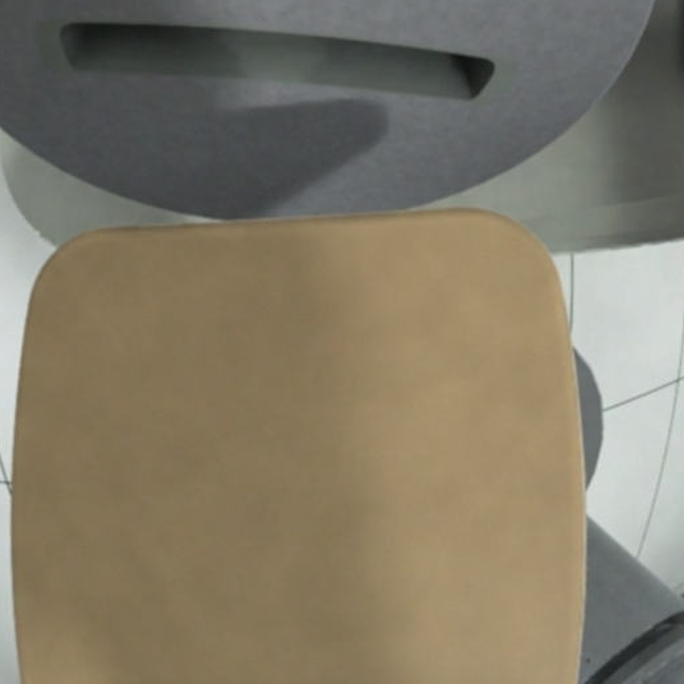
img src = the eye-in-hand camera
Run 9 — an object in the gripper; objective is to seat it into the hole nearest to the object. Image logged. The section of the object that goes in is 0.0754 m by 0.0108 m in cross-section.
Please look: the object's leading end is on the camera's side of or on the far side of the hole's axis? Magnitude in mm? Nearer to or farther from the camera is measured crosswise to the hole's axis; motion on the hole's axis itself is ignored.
Far side, 3.4 mm
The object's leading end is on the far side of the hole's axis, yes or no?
Yes
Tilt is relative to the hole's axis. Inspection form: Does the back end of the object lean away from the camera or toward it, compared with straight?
The back end leans 2.6° away from the camera.
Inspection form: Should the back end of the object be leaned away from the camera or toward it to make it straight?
The back end should be leaned 2.6° toward the camera.
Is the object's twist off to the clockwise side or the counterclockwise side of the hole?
counterclockwise
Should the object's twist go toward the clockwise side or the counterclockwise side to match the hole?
clockwise
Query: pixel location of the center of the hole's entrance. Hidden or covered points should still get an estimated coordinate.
(282, 58)
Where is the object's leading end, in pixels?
(278, 226)
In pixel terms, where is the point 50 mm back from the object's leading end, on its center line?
(277, 591)
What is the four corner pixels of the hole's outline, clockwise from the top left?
(55, 22), (501, 60), (476, 101), (69, 70)
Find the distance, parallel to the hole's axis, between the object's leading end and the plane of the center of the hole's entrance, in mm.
29.1 mm
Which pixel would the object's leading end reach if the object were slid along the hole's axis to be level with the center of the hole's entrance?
(281, 71)
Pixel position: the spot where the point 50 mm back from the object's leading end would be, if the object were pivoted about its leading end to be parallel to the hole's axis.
(279, 596)
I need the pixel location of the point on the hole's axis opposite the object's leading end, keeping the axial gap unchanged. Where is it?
(280, 215)
